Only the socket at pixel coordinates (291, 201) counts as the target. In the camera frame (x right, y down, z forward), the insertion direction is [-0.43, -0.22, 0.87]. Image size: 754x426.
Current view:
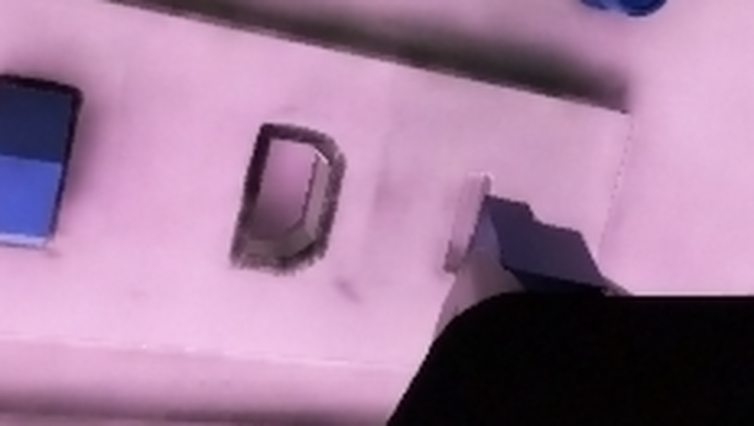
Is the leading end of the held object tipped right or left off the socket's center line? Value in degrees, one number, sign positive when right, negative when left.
14
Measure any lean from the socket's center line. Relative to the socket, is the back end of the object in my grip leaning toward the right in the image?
No
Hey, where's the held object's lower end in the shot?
(499, 261)
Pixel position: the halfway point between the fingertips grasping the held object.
(519, 285)
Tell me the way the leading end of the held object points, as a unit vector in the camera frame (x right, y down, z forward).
[-0.21, -0.31, 0.93]
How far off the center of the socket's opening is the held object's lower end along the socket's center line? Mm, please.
35.4 mm
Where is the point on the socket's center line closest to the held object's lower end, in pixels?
(346, 280)
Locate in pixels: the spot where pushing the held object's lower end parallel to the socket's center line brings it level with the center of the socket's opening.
(420, 189)
